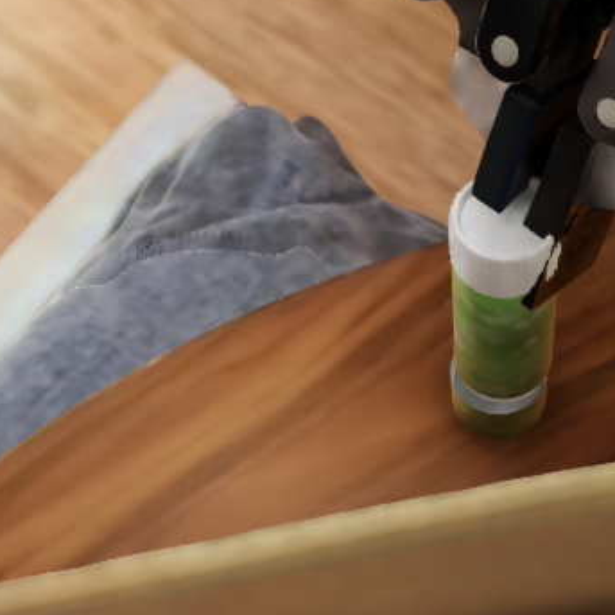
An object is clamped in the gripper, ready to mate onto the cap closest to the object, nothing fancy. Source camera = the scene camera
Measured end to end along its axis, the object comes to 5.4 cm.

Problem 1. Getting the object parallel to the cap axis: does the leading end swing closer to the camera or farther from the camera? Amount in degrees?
4° farther
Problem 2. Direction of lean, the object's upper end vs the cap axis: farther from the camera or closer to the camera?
farther
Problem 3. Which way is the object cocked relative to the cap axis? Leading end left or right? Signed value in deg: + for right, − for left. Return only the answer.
-1
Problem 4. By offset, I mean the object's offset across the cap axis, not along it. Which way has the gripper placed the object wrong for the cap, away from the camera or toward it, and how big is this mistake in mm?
Away from the camera, 1 mm.
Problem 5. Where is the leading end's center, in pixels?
(502, 367)
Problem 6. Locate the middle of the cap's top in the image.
(498, 380)
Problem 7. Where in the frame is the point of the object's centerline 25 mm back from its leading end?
(505, 302)
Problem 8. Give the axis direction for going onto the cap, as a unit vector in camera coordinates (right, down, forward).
[0.16, 0.39, 0.90]
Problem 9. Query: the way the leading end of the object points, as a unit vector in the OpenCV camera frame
[0.14, 0.46, 0.88]
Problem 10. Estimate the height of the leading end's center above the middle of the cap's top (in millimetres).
3
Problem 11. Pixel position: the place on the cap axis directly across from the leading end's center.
(498, 373)
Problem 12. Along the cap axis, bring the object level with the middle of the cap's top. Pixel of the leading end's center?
(502, 374)
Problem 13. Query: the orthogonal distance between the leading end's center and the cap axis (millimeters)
2
